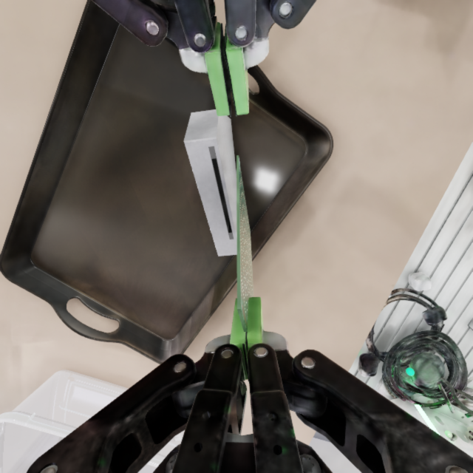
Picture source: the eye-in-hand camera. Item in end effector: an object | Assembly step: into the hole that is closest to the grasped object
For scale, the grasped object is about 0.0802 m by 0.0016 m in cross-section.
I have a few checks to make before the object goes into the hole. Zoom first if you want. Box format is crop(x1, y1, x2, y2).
crop(70, 90, 350, 370)
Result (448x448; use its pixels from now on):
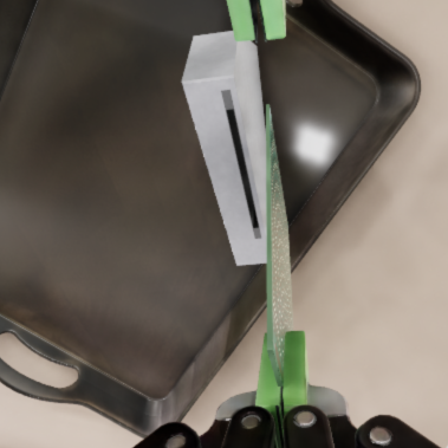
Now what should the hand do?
Shift the object 18 mm left and 7 mm away from the camera. Then push it straight in.
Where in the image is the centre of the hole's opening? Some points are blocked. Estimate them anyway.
(244, 176)
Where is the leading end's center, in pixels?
(278, 173)
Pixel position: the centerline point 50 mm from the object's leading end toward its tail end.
(281, 246)
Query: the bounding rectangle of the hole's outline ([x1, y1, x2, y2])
[226, 109, 258, 228]
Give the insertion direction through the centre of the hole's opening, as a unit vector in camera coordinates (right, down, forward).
[0.00, -0.74, 0.67]
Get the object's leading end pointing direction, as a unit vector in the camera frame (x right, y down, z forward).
[0.00, -0.73, 0.68]
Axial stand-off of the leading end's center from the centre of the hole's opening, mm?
5 mm
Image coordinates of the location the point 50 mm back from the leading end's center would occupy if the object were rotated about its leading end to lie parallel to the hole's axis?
(280, 247)
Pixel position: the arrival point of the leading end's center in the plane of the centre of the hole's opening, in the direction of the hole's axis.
(278, 166)
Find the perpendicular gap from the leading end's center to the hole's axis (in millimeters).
19 mm
